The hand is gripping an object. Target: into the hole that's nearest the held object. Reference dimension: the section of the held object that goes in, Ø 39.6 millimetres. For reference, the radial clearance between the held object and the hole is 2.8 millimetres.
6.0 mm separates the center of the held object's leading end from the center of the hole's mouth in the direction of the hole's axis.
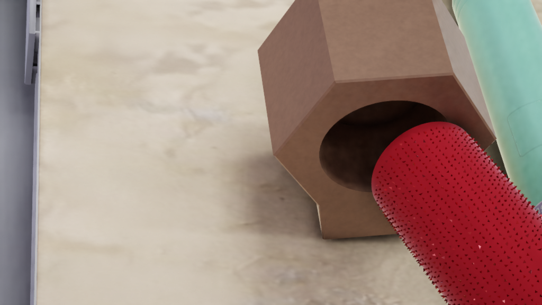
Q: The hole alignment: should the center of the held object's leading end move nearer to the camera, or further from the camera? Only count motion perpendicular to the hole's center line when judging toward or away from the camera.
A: Nearer
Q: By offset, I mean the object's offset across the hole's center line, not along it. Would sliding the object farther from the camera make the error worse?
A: Yes
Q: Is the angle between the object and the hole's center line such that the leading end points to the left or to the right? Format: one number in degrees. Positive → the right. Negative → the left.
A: -16
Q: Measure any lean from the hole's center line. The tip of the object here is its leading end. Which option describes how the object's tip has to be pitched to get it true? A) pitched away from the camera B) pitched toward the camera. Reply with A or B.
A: B
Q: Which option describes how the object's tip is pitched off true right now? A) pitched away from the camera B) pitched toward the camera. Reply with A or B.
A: A
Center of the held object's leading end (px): [422, 168]
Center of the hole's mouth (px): [386, 148]
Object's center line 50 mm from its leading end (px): [494, 259]
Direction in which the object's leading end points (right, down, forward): [-0.34, -0.54, 0.77]
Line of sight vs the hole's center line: 49 degrees
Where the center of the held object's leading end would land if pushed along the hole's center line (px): [418, 154]
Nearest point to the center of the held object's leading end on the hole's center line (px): [389, 161]
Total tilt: 19 degrees
